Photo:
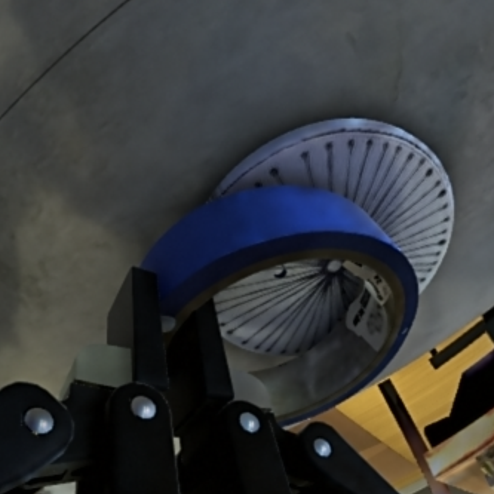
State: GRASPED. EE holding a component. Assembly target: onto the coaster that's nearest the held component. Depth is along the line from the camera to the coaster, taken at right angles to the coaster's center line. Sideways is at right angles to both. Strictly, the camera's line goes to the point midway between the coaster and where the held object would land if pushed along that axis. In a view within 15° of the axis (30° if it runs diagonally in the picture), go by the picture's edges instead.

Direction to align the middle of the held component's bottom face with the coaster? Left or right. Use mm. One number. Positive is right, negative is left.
29.6

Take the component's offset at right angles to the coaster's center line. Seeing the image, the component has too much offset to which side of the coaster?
The left
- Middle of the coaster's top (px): (335, 264)
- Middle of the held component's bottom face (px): (262, 305)
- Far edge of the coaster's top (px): (359, 341)
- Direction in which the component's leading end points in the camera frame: [-0.17, -0.50, 0.85]
